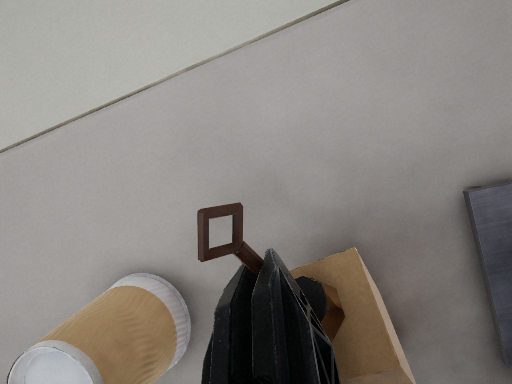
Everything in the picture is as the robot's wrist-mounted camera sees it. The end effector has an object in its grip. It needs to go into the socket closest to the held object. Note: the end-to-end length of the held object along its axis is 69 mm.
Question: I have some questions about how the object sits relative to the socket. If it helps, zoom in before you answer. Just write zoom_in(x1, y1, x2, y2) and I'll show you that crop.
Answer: zoom_in(190, 174, 400, 384)
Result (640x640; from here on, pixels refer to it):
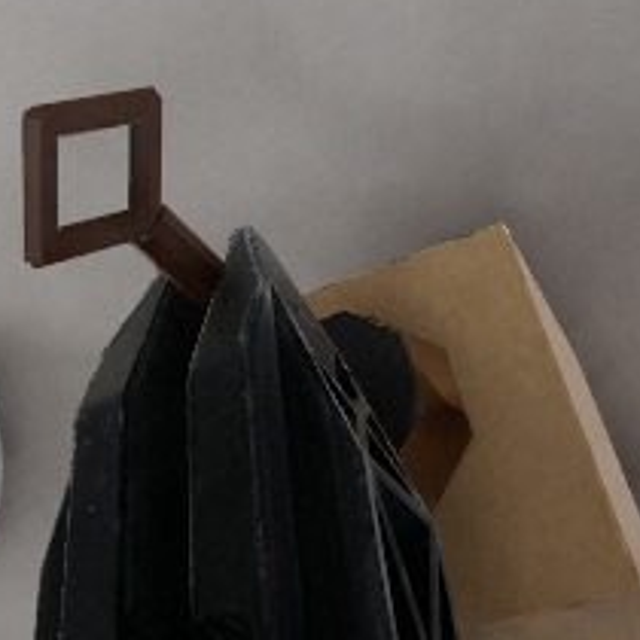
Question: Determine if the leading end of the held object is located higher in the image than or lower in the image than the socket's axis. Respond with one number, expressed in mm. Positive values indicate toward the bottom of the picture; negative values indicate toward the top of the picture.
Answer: -1.6
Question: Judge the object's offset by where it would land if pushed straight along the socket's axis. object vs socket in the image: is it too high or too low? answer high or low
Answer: high
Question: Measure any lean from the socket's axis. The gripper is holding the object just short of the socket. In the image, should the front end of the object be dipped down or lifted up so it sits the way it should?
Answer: up
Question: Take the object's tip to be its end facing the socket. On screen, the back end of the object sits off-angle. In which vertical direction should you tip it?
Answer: Down
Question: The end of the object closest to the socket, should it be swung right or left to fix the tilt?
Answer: It should be swung left.
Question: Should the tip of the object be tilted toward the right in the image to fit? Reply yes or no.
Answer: no
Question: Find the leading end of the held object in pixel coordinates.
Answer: [337, 404]
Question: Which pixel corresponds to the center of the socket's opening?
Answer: [358, 423]
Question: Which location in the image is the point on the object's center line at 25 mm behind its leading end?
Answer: [248, 320]
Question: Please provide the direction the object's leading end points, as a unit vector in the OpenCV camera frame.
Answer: [0.52, 0.62, 0.59]
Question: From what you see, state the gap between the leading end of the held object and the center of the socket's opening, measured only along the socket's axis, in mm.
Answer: 4.1 mm
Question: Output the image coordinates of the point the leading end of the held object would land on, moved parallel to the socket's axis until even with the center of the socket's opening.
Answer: [347, 413]
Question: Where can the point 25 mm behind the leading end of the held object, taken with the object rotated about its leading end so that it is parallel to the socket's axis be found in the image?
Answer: [264, 334]
